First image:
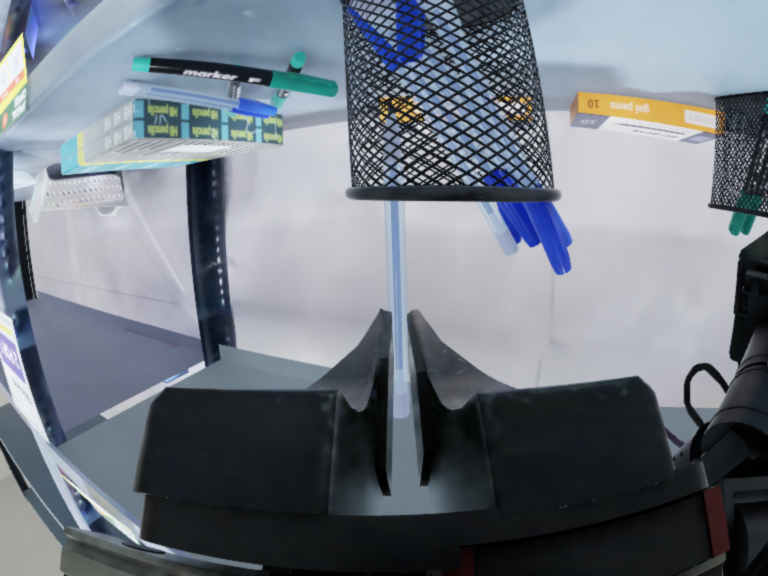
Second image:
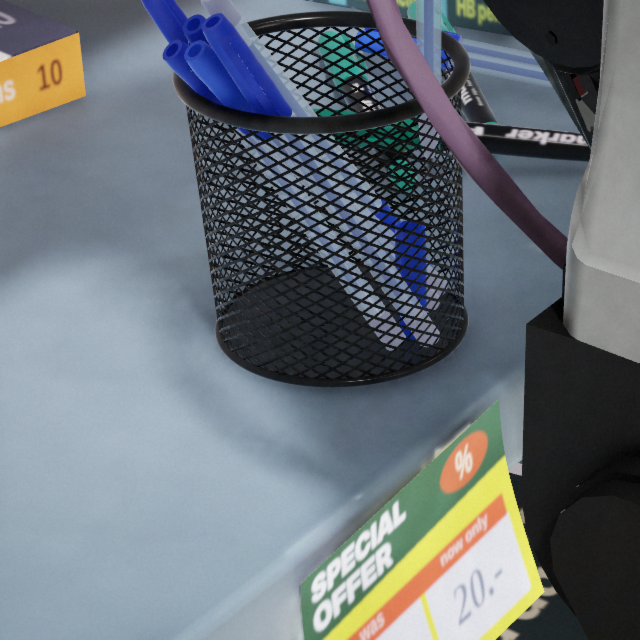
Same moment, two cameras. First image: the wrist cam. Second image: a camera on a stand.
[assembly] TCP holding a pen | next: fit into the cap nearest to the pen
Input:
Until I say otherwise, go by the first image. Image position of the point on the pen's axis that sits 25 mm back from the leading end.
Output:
(392, 163)
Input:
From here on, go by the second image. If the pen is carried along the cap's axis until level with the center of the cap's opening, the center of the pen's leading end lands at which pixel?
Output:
(430, 219)
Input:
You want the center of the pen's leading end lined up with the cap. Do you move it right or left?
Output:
Left
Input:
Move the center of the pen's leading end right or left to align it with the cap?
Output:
Left
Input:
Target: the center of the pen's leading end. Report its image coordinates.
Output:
(429, 173)
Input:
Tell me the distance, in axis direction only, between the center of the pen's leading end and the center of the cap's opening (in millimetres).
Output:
16
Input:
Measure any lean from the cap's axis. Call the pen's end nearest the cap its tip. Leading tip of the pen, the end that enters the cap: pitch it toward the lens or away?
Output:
Toward the lens
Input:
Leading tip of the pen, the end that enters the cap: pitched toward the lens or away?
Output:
Away
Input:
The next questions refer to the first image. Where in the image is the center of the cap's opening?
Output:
(409, 59)
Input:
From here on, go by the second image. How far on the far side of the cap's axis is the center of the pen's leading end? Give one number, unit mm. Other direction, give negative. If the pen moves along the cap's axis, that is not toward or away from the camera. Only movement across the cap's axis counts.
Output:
4
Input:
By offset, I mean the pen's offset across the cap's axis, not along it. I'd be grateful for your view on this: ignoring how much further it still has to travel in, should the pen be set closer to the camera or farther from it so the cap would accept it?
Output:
closer
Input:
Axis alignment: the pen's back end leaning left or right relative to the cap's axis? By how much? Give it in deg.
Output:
1° right
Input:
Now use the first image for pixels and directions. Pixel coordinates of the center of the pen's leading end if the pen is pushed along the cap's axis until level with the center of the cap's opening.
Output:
(389, 59)
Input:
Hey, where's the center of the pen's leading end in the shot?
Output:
(390, 99)
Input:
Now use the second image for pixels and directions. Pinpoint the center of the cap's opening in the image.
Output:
(410, 225)
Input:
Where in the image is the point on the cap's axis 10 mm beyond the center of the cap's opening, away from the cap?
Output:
(409, 197)
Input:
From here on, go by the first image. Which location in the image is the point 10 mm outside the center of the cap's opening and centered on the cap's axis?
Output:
(410, 83)
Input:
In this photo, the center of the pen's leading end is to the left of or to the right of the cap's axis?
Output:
Left
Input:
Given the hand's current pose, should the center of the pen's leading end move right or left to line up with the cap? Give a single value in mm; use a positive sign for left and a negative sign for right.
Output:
-8
